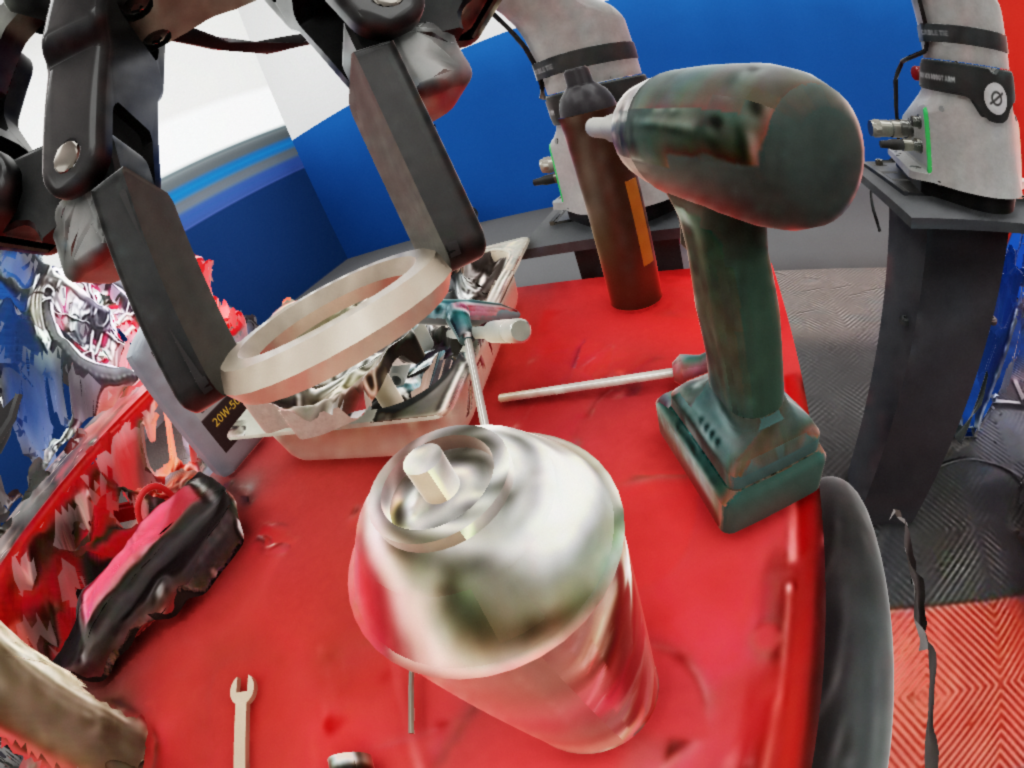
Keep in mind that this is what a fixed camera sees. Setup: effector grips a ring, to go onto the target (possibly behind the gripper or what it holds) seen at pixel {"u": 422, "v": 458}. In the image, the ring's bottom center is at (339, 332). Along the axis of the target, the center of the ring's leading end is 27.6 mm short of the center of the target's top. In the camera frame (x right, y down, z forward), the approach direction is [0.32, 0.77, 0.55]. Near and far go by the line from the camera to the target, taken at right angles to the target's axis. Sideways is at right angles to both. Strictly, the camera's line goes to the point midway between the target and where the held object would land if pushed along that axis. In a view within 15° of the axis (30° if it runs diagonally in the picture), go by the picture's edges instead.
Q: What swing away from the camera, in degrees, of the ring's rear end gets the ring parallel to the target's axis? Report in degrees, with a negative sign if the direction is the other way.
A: -4
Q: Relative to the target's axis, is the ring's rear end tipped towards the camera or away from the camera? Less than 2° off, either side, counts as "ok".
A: Away
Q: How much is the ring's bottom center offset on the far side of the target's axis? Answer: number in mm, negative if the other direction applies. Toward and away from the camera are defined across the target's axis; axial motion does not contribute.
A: +2.8
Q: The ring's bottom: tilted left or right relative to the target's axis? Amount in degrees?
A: Left, 2°
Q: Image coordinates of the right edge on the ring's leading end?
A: (446, 275)
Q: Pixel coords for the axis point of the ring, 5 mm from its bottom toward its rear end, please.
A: (325, 304)
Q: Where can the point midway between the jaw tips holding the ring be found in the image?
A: (339, 332)
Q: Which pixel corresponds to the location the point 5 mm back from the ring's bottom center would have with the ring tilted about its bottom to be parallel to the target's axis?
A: (324, 305)
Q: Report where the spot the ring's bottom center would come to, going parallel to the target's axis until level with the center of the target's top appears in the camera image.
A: (413, 453)
